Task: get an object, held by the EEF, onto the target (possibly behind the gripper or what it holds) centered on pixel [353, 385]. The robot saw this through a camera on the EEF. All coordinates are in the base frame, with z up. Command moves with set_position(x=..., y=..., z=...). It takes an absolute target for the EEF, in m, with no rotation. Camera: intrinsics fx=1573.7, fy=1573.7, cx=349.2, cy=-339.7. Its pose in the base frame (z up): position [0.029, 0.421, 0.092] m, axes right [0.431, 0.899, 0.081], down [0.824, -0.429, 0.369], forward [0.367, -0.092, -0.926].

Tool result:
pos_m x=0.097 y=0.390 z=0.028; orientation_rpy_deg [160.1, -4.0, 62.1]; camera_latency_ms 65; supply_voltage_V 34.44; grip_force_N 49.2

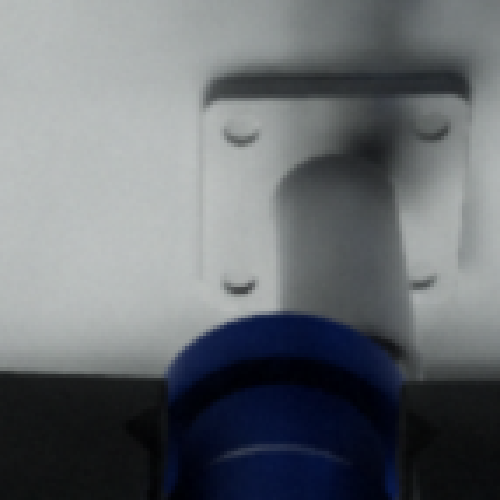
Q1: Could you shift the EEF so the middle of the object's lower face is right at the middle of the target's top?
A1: set_position(x=0.099, y=0.394, z=0.027)
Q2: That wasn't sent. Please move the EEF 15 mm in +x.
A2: set_position(x=0.112, y=0.390, z=0.028)
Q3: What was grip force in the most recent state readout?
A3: 49.2 N
